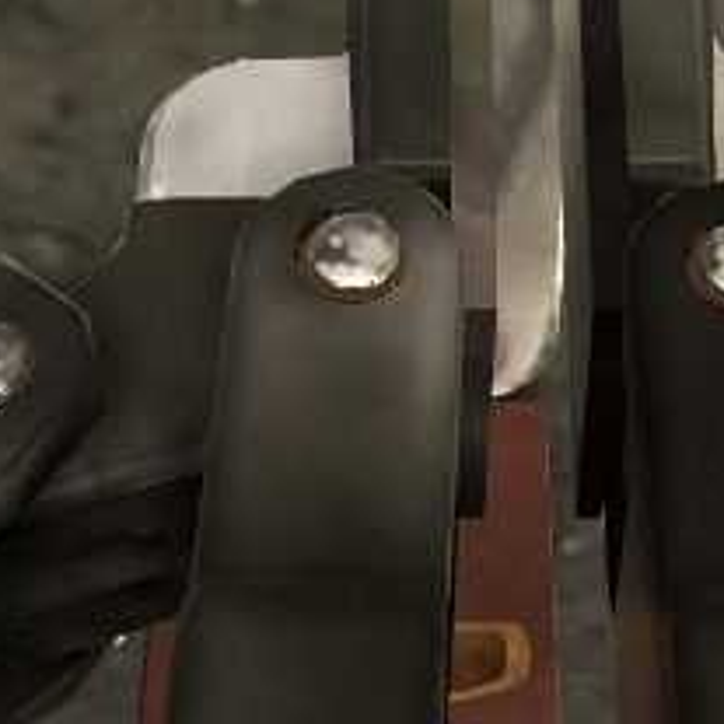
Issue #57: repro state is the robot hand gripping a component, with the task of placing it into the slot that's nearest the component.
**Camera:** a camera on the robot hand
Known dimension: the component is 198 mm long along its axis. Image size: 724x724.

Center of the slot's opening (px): [414, 663]
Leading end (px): [485, 388]
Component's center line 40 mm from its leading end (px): [503, 105]
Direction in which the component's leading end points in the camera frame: [-0.06, 0.67, 0.74]
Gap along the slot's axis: 33.9 mm
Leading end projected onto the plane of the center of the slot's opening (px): [470, 642]
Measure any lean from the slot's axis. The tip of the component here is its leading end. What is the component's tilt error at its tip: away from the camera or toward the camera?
The tip is off by 12.3° away from the camera.
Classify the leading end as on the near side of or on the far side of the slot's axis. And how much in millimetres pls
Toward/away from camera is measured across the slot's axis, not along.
Far side, 2.6 mm
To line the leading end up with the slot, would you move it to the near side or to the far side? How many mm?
Near side, 2.6 mm
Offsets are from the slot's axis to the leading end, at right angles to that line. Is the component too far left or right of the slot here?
right
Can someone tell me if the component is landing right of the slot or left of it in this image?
It's landing right of it.
